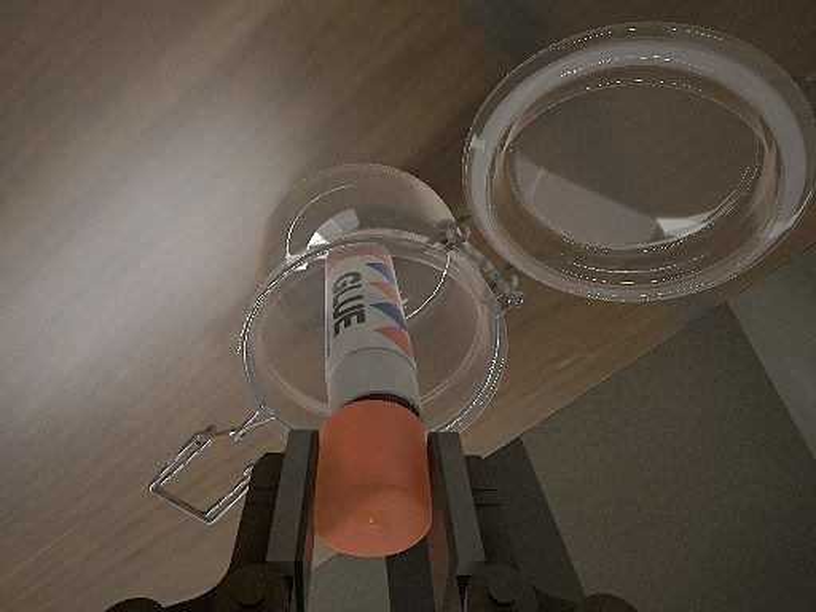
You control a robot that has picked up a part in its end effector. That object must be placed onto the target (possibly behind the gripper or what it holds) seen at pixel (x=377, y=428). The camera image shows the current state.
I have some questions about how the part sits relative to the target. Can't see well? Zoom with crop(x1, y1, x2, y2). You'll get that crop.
crop(270, 350, 470, 550)
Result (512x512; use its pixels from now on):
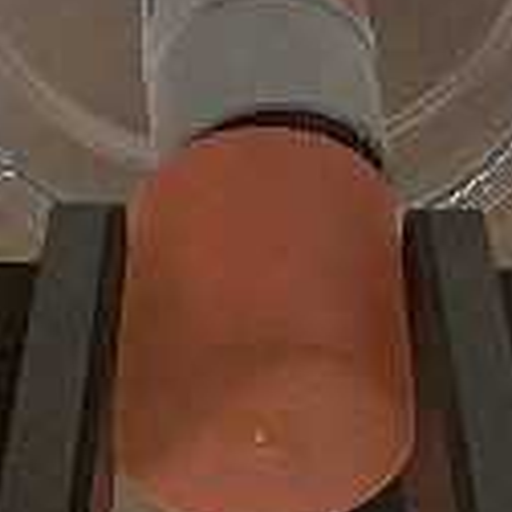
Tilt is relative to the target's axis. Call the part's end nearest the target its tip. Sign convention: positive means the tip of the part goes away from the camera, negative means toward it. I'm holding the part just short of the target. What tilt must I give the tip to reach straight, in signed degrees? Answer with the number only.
4
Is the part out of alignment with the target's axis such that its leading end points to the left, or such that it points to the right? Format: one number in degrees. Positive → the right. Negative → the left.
+4
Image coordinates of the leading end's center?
(262, 228)
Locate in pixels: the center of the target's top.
(275, 201)
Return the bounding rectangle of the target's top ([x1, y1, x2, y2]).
[151, 102, 397, 292]
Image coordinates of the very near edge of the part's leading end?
(250, 126)
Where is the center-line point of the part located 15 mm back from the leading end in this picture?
(263, 351)
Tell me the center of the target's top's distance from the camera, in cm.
16.2 cm
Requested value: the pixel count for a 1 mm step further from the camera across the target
7.6
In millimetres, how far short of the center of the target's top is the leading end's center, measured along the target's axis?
3.9 mm
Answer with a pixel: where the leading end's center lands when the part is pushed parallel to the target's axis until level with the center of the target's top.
(260, 202)
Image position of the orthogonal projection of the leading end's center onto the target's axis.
(278, 227)
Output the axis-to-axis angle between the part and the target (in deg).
6
